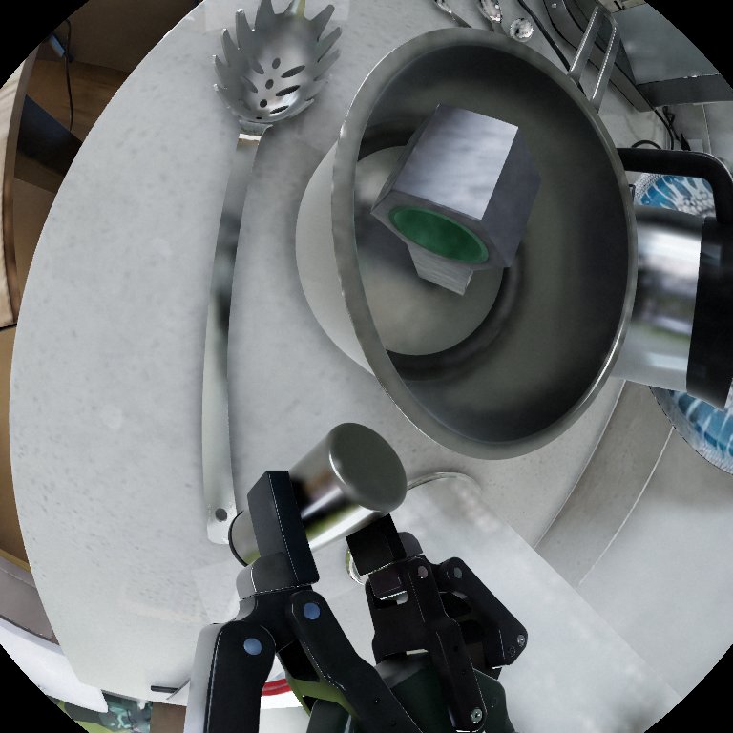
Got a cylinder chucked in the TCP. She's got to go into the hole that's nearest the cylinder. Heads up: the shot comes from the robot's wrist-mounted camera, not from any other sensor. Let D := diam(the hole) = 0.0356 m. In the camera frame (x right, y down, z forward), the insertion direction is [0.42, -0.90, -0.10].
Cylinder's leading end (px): (372, 462)
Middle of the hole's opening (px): (437, 236)
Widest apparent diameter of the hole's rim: 95 px
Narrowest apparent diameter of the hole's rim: 34 px
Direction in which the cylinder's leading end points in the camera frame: [0.63, -0.65, -0.43]
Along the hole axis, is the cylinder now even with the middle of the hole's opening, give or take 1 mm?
No
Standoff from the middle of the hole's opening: 78.5 mm
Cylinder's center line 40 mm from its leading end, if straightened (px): (322, 554)
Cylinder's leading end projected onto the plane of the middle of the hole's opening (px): (483, 226)
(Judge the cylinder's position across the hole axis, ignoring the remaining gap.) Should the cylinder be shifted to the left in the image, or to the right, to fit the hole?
It should be shifted to the left.
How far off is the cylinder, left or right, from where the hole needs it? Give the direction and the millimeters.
12.6 mm right
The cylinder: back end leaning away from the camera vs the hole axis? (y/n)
Yes
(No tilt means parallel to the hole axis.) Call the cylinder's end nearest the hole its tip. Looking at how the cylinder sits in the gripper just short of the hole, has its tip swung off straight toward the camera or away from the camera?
Its tip has swung 20° toward the camera.
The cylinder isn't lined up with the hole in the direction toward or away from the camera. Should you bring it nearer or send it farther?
Farther
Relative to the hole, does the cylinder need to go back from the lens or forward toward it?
Back from the lens, 24.9 mm.
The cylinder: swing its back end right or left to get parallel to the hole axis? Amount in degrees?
Right, 19°
